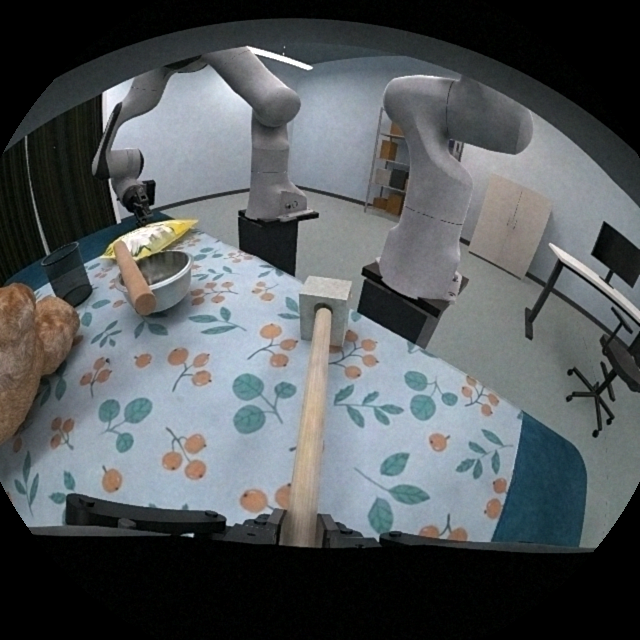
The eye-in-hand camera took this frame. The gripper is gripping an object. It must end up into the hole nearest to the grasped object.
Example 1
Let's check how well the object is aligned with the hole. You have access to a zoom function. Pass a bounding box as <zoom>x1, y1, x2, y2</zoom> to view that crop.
<zoom>270, 280, 370, 380</zoom>
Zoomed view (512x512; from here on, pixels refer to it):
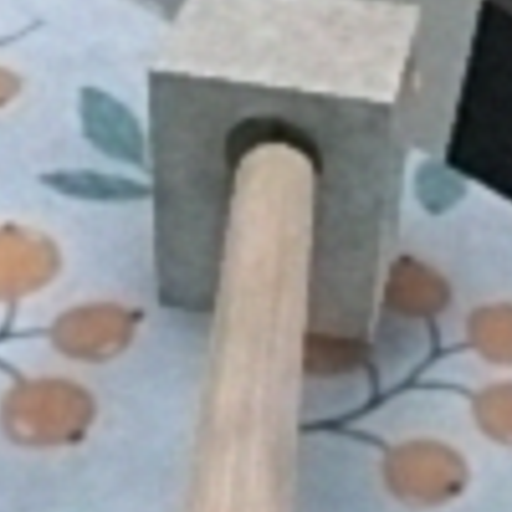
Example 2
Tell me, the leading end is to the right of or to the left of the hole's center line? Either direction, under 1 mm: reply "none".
Right
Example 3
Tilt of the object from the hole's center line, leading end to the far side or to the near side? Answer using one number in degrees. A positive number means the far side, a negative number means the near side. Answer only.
6.1
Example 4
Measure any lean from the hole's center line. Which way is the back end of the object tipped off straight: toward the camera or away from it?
The back end is tipped toward the camera.
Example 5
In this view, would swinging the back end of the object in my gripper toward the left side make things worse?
No
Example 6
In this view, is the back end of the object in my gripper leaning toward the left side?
No
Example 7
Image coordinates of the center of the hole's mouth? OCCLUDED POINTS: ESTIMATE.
(272, 157)
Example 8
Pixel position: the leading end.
(275, 175)
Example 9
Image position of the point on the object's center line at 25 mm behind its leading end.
(268, 243)
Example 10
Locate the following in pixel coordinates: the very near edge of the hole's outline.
(287, 119)
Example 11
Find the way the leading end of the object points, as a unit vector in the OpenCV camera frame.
[0.07, -0.56, 0.82]
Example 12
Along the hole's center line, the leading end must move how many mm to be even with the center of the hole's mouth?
5.6 mm
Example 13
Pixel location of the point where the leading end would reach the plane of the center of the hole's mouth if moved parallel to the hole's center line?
(281, 161)
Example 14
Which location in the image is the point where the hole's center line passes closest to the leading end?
(266, 172)
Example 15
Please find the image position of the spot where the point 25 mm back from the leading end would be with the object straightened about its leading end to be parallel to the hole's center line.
(247, 247)
